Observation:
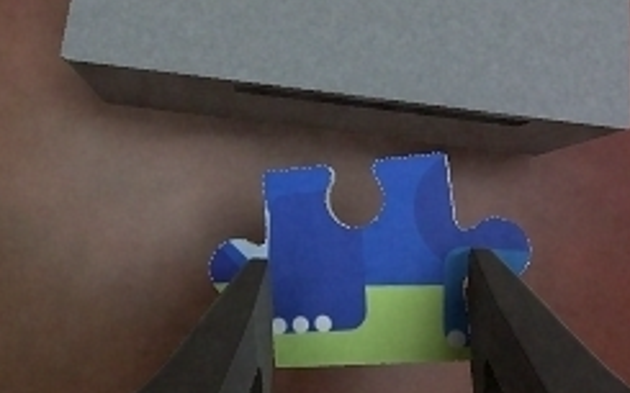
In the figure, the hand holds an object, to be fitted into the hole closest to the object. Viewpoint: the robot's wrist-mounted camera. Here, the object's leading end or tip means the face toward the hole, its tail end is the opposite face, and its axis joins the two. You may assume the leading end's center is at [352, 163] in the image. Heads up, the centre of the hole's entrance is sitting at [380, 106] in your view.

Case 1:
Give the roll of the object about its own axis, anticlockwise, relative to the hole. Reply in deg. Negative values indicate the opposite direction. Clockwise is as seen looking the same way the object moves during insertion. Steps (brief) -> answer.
Across its leading end, its midline runs from [265, 172] to [445, 153]
Matched to the hole, that would run from [260, 169] to [442, 157]
So it's rolled about 21° anticlockwise
So: 21

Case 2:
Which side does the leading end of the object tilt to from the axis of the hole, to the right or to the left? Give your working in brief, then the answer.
Leading end at [352, 163]
20 mm back along its center line: [365, 296]
If it were straight, that would be at [341, 295]
The difference has a component of 24.3 px to the right
At about 6.68 px/mm, that's 24.3 / 6.68 = 3.6 mm
Its tail end leans asin(3.6 / 20) = 10° that way, so its leading end points to the left
So: left

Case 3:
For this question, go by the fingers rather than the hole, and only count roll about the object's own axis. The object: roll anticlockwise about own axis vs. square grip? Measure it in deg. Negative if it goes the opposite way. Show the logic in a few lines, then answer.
Across its leading end, its midline runs from [265, 172] to [445, 153]
Square in the fingers, that would run from [261, 171] to [445, 155]
So it's rolled about 12° anticlockwise
So: 12

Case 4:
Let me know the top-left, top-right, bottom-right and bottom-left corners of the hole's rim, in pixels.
[234, 84], [531, 121], [518, 126], [234, 91]

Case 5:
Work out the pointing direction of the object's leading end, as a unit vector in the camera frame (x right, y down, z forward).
[-0.07, -0.95, 0.29]

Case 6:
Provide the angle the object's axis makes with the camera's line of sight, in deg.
83

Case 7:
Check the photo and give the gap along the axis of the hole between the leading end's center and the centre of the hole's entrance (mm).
12.3

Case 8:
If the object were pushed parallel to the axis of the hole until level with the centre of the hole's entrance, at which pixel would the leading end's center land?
[359, 88]

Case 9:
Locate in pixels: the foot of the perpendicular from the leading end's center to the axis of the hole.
[375, 175]
